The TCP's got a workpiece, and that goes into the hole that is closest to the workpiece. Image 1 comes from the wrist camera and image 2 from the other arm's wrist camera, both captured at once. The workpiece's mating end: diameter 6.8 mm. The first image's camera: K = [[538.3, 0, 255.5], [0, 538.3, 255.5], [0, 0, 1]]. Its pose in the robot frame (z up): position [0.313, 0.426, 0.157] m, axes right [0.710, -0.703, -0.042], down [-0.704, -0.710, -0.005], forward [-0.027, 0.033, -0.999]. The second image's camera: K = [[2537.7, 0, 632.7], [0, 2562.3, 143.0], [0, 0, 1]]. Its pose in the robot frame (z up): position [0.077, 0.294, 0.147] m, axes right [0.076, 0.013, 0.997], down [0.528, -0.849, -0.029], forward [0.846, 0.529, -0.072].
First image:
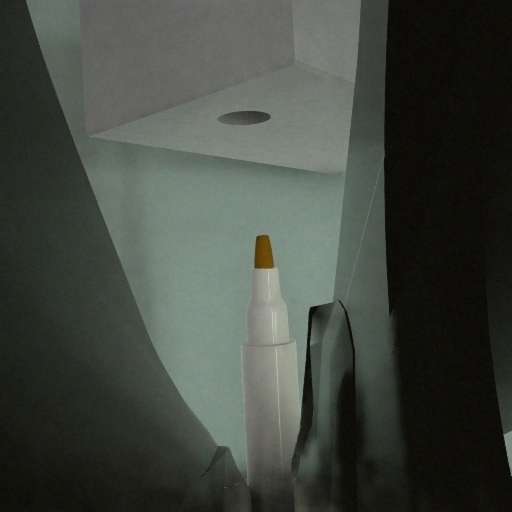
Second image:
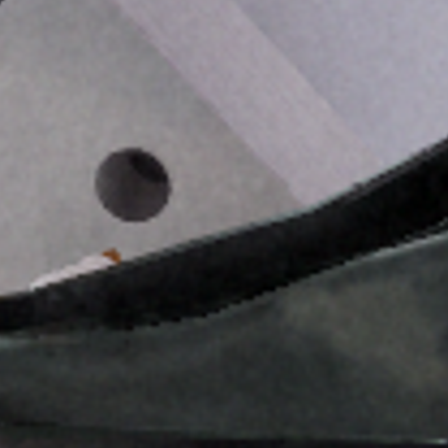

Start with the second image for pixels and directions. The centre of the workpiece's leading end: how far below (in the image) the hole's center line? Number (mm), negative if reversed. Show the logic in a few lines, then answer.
Leading end at [112, 257], hole at [132, 185]
Gap along the axis ≈ 19.8 mm
Pushed straight in, it lands at [156, 202]
Its miss has a component of 16.1 px toward the bottom of the picture
Scale that way ≈ 8.25 px/mm
Offset = 16.1 / 8.25 = 2.0 mm
=> 2.0
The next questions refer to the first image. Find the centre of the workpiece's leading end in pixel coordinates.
[262, 235]
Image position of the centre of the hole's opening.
[244, 118]
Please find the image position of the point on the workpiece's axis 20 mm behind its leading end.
[268, 358]
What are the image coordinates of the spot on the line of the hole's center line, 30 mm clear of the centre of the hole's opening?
[253, 297]
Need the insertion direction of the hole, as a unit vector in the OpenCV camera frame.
[-0.05, -1.00, 0.01]
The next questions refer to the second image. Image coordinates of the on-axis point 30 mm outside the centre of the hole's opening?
[61, 271]
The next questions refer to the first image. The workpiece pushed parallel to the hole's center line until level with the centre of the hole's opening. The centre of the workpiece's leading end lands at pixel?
[255, 113]
